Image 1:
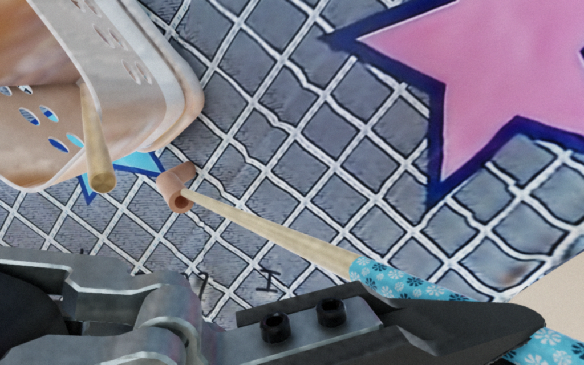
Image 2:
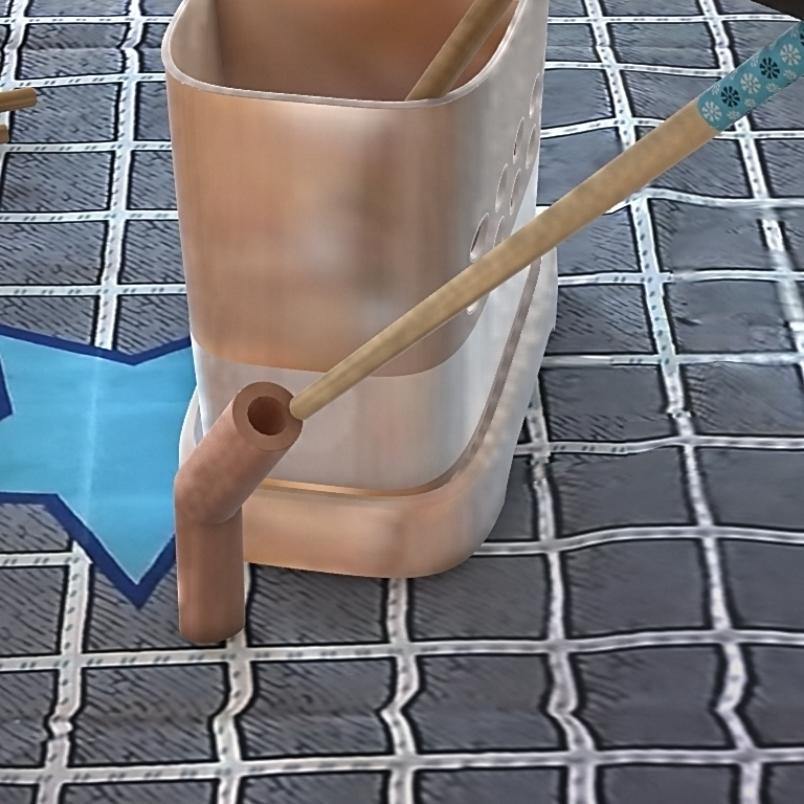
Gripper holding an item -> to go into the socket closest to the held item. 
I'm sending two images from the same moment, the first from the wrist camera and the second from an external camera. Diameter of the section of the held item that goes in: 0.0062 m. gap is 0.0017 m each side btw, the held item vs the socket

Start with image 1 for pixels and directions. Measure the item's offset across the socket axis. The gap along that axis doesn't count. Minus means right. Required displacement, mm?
2.2 mm
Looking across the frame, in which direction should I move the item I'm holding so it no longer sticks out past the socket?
To the left.
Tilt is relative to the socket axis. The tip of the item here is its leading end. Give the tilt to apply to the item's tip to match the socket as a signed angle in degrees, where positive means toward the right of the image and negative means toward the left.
+6°
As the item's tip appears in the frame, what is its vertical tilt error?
Tip tilted down
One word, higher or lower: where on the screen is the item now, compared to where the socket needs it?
higher
